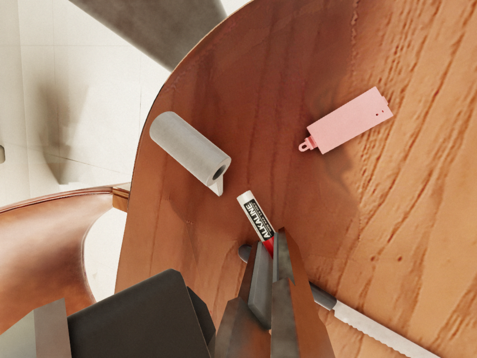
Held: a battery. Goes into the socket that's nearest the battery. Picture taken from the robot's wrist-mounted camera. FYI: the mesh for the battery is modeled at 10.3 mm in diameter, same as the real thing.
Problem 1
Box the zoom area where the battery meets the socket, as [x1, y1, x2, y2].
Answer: [180, 150, 320, 290]
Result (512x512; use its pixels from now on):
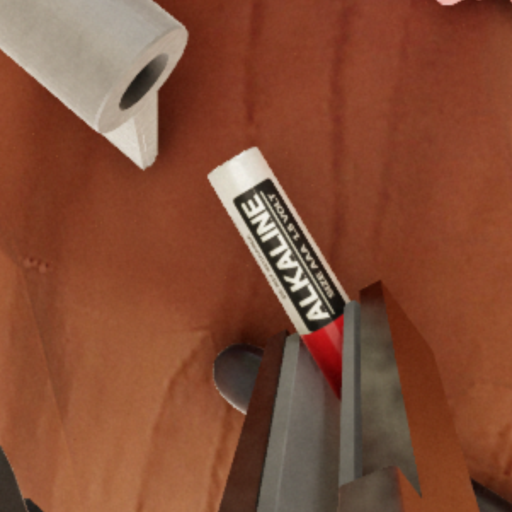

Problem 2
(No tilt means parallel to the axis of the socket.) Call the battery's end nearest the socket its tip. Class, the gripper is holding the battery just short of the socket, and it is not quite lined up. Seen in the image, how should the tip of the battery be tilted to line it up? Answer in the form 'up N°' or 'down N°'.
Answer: down 19.3°

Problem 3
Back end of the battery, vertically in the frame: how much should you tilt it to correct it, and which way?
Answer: 19.3°, up

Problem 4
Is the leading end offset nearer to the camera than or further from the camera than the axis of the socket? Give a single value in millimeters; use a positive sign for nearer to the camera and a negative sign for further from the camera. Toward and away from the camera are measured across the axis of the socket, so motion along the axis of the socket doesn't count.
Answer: -3

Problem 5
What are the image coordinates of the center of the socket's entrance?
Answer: (144, 81)

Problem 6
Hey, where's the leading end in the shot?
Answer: (231, 160)

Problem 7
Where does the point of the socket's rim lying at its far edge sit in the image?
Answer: (151, 87)

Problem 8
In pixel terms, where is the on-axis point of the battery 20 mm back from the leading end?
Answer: (290, 260)

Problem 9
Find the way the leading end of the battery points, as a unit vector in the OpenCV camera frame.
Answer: [-0.51, -0.85, 0.15]

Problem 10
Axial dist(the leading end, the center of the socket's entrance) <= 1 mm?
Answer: No

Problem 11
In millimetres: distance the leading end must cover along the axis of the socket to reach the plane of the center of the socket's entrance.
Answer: 21 mm

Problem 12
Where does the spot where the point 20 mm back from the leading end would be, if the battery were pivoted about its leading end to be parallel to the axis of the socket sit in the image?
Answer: (320, 234)

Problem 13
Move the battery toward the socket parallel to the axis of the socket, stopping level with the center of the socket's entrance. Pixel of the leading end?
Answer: (144, 87)
